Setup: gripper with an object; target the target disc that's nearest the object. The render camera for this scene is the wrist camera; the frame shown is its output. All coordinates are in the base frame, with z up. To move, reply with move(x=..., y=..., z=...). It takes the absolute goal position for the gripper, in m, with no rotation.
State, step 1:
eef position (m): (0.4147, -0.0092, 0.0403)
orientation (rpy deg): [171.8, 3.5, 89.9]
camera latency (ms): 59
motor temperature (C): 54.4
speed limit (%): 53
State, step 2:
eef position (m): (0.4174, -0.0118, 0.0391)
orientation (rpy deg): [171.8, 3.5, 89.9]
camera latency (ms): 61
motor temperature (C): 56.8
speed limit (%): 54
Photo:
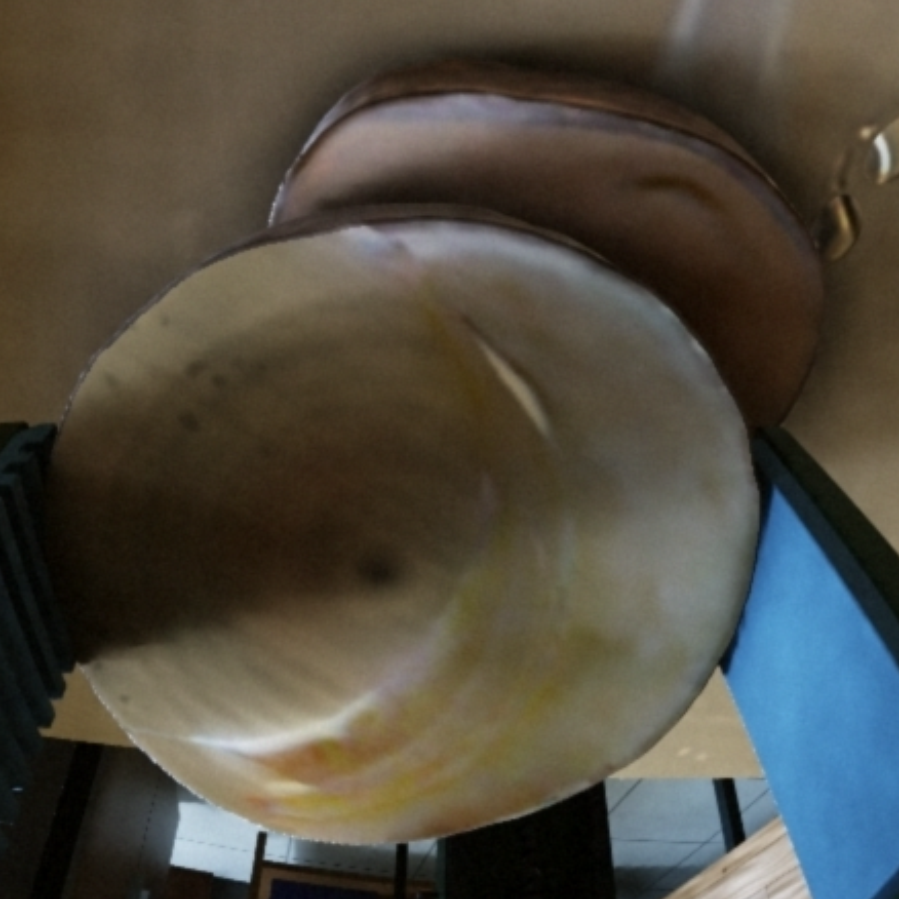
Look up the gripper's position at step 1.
(0.4147, -0.0092, 0.0403)
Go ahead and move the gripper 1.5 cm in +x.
move(x=0.4324, y=-0.0118, z=0.0391)
